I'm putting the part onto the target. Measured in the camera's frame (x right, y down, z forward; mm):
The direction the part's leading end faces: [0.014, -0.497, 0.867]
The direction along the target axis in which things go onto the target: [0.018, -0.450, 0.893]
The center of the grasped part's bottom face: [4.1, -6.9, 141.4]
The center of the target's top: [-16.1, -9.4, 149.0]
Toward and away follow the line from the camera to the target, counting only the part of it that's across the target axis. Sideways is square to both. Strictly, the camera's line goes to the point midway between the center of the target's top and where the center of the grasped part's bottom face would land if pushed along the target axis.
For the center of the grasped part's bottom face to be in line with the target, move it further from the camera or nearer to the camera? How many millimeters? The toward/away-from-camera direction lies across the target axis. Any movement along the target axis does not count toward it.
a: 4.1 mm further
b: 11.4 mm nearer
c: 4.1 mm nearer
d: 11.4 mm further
a
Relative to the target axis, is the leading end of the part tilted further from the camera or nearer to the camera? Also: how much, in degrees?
Nearer, 3°
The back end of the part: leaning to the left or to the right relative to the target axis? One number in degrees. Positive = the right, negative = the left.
1
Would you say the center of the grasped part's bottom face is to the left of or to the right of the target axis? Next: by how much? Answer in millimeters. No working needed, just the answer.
Right, 20.0 mm
